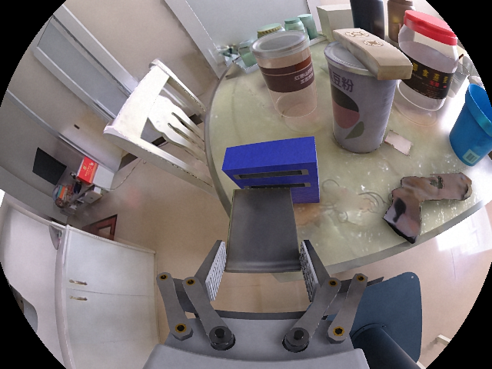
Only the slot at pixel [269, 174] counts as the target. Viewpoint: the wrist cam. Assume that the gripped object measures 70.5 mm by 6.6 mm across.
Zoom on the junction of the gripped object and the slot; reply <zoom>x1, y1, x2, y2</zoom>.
<zoom>210, 150, 370, 310</zoom>
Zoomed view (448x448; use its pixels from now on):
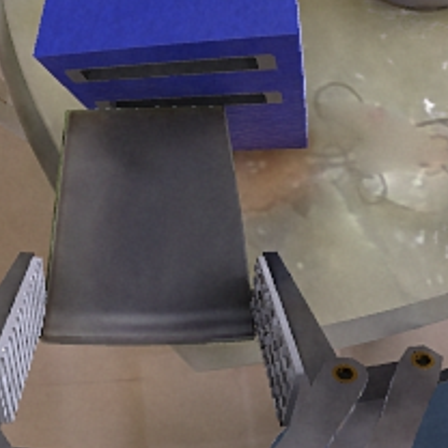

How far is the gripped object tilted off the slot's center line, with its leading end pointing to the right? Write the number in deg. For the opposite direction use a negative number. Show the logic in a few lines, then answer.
Leading end at (145, 110)
50 mm back along its center line: (147, 206)
If it were straight, that would be at (133, 222)
The difference has a component of 12.3 px to the right
At about 2.53 px/mm, that's 12.3 / 2.53 = 4.9 mm
Its rear end leans asin(4.9 / 50) = 6° that way, so its leading end points to the left
Answer: -6

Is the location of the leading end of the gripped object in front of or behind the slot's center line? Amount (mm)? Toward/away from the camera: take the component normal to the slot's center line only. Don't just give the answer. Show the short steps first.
Leading end at (145, 110), slot at (166, 69)
Gap along the axis ≈ 8.3 mm
Pushed straight in, it lands at (146, 94)
Its miss has a component of 26.2 px away from the viewer
Scale that way ≈ 1.03 px/mm
Offset = 26.2 / 1.03 = 25.4 mm
Answer: Behind, 25.4 mm

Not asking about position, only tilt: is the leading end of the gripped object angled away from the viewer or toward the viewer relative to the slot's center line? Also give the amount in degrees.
Away, 20°

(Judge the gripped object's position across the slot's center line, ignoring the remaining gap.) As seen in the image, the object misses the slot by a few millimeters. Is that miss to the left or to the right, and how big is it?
To the left, 7.2 mm

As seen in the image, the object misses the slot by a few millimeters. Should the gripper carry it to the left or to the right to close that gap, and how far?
To the right, 7.2 mm

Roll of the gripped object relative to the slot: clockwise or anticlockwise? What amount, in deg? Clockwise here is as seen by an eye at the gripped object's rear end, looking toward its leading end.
Clockwise, 16°

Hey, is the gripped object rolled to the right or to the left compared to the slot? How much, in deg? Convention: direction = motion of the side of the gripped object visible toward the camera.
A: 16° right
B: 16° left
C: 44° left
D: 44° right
A
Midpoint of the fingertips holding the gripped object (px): (148, 274)
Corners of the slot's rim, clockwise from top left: (78, 70), (255, 56), (259, 69), (88, 81)
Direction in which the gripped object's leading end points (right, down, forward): [0.04, -0.71, 0.70]
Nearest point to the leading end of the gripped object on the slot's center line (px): (164, 87)
